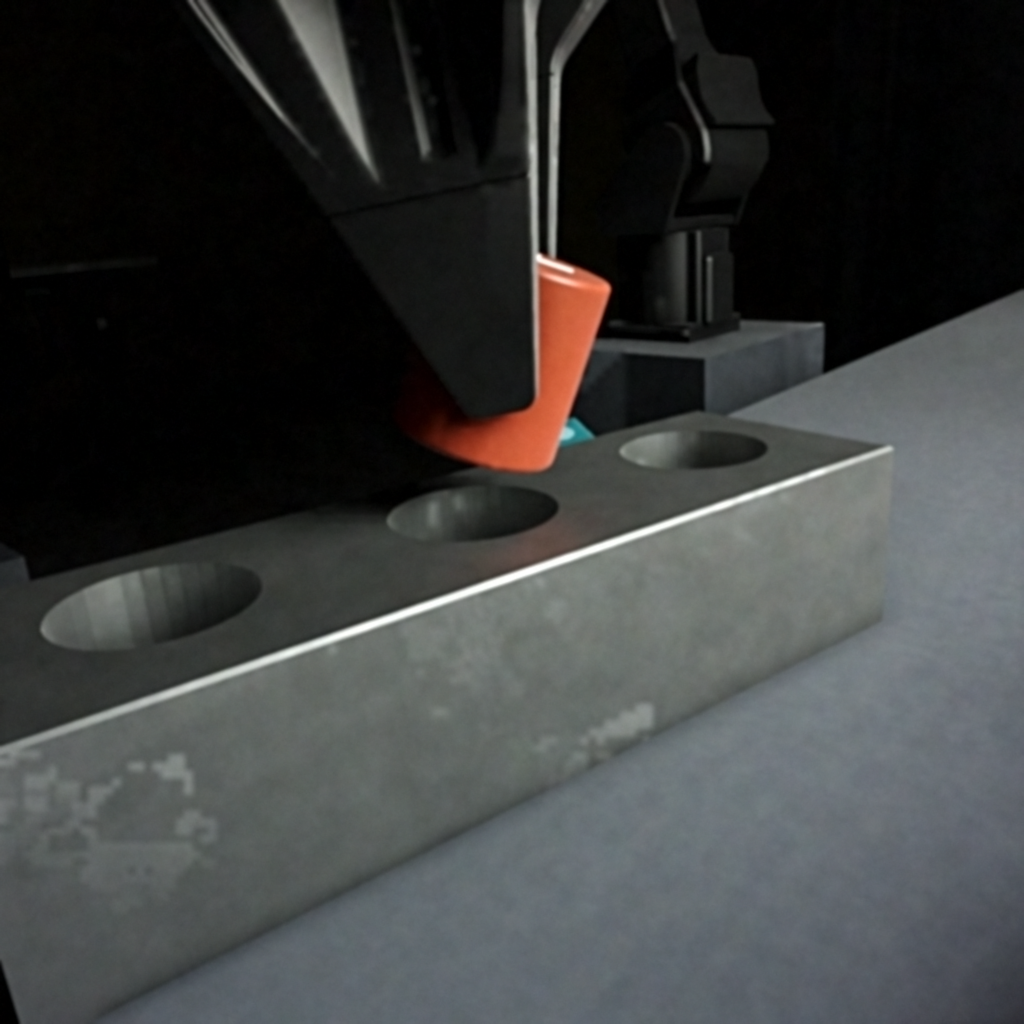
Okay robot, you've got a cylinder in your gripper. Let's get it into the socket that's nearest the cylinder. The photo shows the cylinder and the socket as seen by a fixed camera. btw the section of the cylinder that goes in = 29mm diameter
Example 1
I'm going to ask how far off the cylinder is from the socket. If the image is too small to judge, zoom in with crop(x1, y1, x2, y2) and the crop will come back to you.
crop(260, 350, 580, 670)
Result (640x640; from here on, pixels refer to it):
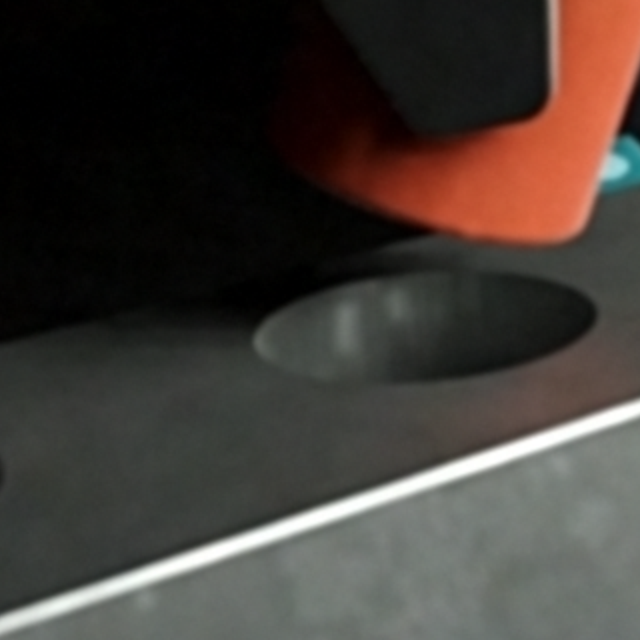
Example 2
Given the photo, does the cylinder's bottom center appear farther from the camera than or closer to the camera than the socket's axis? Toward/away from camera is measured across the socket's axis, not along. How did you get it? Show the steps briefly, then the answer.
Bottom at [425, 180], socket at [426, 322]
Gap along the axis ≈ 11.2 mm
Pushed straight in, it lands at [435, 302]
Its miss has a component of 19.1 px farther from the camera
Scale that way ≈ 3.55 px/mm
Offset = 19.1 / 3.55 = 5.4 mm
So: Farther
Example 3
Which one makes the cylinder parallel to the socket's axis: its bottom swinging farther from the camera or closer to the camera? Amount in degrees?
4° closer
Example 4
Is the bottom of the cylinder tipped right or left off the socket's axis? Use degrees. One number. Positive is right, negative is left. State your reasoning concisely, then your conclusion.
Bottom at [425, 180]
10 mm back along its center line: [459, 72]
If it were straight, that would be at [416, 66]
The difference has a component of 43.1 px right
At about 11.76 px/mm, that's 43.1 / 11.76 = 3.7 mm
Its back end leans asin(3.7 / 10) = 22° that way, so its bottom points left
So: -22
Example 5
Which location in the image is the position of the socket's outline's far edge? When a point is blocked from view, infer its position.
[422, 272]
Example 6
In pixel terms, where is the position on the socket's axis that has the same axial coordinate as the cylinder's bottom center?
[415, 196]
